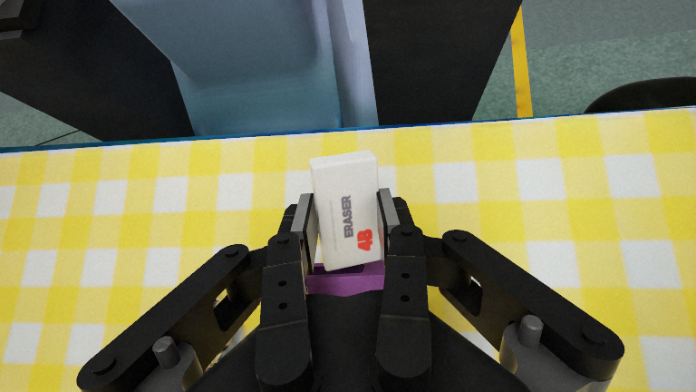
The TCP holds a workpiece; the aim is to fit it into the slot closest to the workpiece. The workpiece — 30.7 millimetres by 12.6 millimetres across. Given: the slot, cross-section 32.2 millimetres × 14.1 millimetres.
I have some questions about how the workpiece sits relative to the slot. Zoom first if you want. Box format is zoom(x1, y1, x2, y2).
zoom(270, 170, 440, 340)
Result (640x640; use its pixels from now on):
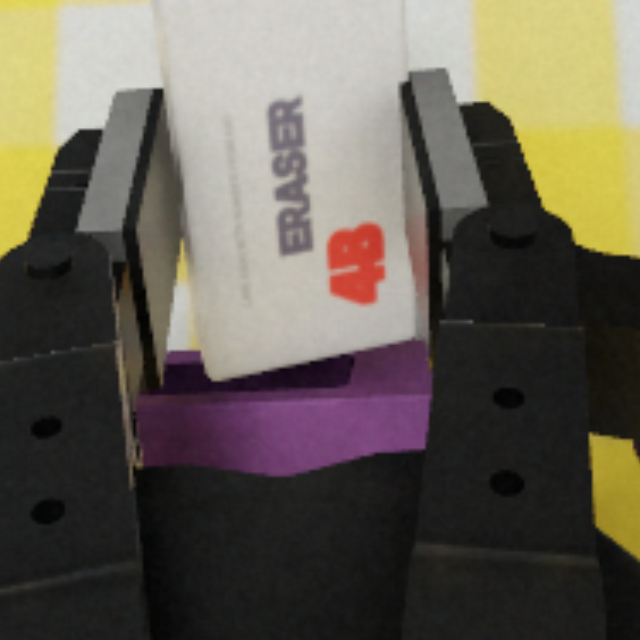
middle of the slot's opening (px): (243, 375)
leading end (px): (305, 338)
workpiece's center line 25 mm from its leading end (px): (292, 190)
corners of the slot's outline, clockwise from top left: (148, 364), (355, 354), (348, 387), (125, 396)
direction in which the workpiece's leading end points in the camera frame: [0.07, 0.89, 0.44]
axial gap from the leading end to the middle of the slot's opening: 5 mm
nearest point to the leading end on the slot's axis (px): (240, 339)
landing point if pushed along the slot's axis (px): (308, 374)

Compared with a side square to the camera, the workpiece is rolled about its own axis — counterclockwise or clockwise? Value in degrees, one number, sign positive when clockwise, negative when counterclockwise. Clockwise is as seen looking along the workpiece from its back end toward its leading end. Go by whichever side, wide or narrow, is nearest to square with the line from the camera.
-11

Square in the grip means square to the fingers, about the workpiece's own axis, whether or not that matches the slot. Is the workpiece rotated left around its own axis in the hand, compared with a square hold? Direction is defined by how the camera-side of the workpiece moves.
no

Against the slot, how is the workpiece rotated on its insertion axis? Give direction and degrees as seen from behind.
Anticlockwise 19°

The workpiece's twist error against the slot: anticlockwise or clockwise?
The twist error is anticlockwise.

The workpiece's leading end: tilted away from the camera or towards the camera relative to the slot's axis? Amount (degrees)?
20° away

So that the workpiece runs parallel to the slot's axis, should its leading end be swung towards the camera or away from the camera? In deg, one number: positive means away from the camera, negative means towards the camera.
-20

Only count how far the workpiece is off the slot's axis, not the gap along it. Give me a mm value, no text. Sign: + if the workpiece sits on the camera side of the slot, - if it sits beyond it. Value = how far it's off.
3

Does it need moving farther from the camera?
Yes.

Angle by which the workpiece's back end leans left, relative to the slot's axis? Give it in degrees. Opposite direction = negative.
0
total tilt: 20°
